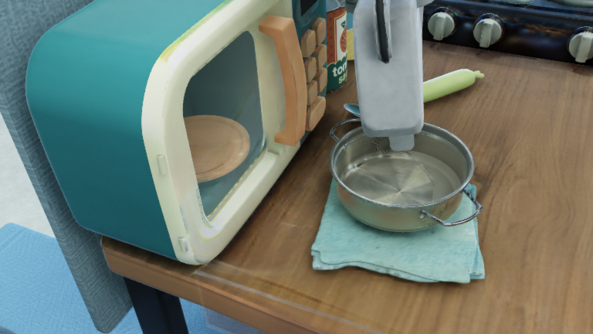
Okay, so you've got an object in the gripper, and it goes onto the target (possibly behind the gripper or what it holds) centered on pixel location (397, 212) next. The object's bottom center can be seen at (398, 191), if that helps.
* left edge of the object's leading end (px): (340, 187)
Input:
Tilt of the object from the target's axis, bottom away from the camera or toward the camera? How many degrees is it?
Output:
0°
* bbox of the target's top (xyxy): [308, 158, 476, 282]
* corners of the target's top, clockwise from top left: (336, 158), (474, 172), (476, 282), (308, 259)
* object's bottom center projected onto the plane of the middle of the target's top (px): (398, 197)
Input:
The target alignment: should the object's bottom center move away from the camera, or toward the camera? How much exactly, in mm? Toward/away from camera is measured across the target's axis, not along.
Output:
toward, 16.3 mm
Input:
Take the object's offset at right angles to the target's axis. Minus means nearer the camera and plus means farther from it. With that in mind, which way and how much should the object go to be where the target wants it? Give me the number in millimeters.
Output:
-16.3 mm
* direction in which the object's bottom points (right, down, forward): [0.07, 0.78, 0.62]
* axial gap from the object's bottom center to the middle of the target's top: 5.4 mm
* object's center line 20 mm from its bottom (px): (399, 170)
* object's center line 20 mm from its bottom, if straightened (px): (400, 170)
